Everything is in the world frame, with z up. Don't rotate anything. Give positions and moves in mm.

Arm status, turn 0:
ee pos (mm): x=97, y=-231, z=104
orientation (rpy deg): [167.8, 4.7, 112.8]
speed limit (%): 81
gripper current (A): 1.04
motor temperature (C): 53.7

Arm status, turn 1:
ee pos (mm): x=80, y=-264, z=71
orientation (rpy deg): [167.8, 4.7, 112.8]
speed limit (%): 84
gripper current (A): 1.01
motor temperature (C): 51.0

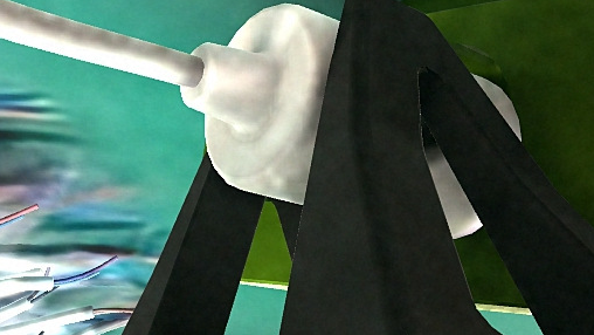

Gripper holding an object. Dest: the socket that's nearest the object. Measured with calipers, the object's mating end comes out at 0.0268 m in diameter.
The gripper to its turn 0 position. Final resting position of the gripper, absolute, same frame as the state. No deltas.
x=97, y=-231, z=104
